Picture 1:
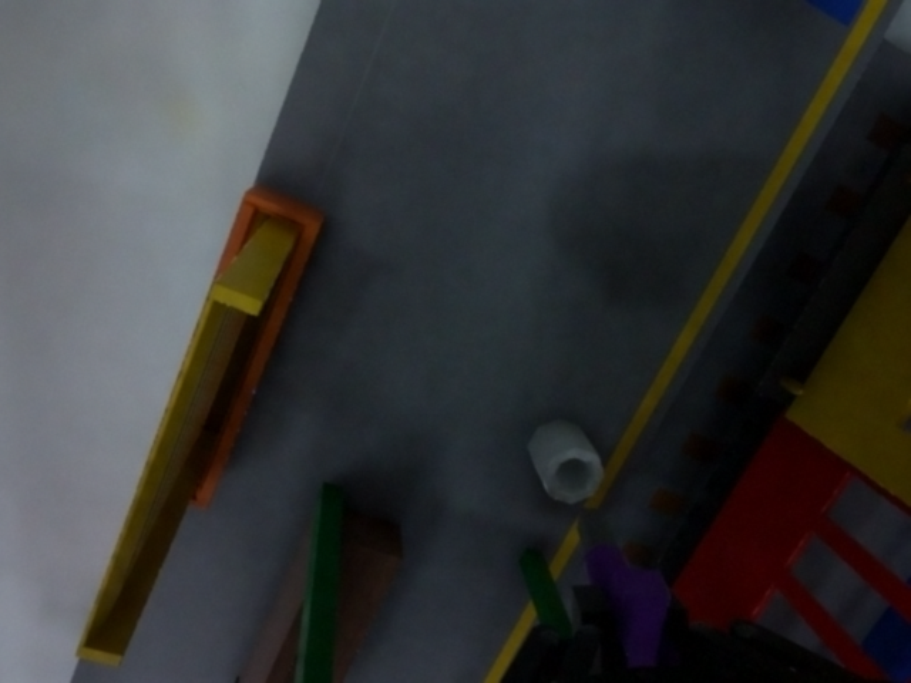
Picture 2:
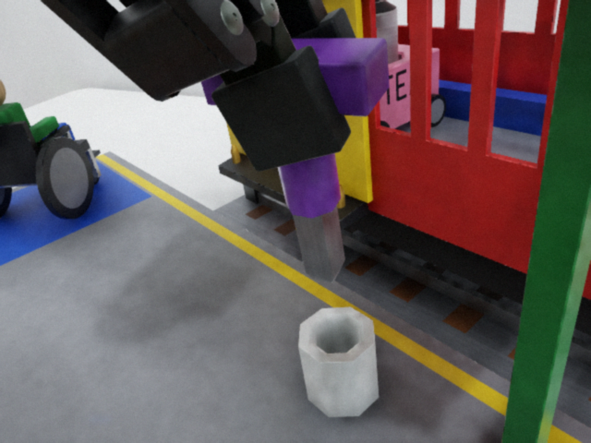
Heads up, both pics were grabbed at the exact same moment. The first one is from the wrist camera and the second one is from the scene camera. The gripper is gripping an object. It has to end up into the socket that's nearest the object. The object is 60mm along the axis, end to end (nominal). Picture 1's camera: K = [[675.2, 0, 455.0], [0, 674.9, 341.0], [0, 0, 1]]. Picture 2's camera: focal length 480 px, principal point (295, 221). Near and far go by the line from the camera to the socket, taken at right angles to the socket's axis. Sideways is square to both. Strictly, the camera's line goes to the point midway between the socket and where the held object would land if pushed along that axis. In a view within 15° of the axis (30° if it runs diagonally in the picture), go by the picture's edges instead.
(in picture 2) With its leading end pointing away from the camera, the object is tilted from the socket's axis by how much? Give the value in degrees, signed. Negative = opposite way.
7

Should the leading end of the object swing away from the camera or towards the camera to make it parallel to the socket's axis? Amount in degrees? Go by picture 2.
Towards, 7°

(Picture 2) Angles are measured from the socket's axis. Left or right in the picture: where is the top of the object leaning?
Left

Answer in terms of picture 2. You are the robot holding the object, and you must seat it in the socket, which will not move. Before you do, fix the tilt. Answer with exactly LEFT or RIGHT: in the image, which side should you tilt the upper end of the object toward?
RIGHT

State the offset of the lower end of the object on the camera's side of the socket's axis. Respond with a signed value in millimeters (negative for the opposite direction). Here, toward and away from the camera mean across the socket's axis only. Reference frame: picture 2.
2.2

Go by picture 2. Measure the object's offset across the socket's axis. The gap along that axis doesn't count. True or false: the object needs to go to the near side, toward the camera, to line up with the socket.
False

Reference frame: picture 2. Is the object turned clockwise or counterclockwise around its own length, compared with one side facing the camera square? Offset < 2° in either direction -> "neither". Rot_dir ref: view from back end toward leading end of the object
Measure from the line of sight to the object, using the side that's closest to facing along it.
Clockwise
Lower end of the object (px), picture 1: (588, 514)
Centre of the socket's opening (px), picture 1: (574, 476)
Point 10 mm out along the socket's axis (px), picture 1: (582, 490)
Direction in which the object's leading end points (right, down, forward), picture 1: [-0.01, -0.33, 0.94]
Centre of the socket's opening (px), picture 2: (336, 332)
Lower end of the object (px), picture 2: (326, 273)
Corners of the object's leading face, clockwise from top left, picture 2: (320, 262), (343, 267), (333, 285), (309, 279)
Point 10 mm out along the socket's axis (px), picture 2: (333, 307)
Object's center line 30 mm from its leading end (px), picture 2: (309, 180)
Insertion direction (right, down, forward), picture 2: [0.13, 0.84, 0.53]
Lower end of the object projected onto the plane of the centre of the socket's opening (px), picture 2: (335, 338)
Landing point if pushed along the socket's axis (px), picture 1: (568, 477)
